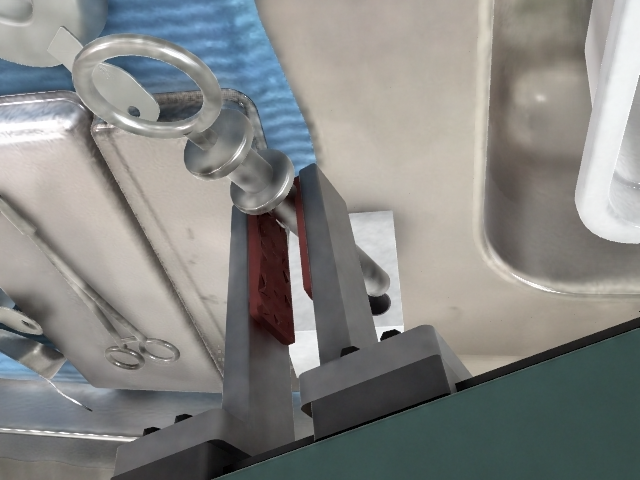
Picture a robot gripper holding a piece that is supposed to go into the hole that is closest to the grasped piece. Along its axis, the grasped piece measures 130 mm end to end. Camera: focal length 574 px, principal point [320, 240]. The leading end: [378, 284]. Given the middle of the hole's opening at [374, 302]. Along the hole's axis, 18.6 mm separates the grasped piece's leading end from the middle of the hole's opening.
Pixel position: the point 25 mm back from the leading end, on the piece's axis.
[348, 258]
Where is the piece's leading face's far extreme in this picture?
[376, 272]
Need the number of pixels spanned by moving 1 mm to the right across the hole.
2.6
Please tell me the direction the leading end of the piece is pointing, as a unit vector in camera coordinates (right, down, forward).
[0.48, 0.40, 0.78]
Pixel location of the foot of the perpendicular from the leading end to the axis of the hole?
[372, 273]
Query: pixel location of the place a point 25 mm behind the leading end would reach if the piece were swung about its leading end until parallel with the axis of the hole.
[375, 238]
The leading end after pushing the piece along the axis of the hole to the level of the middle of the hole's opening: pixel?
[381, 314]
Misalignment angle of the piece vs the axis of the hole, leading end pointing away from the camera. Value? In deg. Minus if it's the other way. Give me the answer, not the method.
14
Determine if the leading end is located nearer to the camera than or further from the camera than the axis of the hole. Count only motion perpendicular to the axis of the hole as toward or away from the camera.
nearer
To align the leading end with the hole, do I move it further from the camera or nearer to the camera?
further
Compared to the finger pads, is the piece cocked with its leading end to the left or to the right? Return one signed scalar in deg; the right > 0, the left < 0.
1
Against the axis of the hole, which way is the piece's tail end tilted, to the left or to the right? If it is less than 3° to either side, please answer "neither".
left
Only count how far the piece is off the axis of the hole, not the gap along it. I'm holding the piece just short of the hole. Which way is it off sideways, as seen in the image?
Right.
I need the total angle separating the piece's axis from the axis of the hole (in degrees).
26
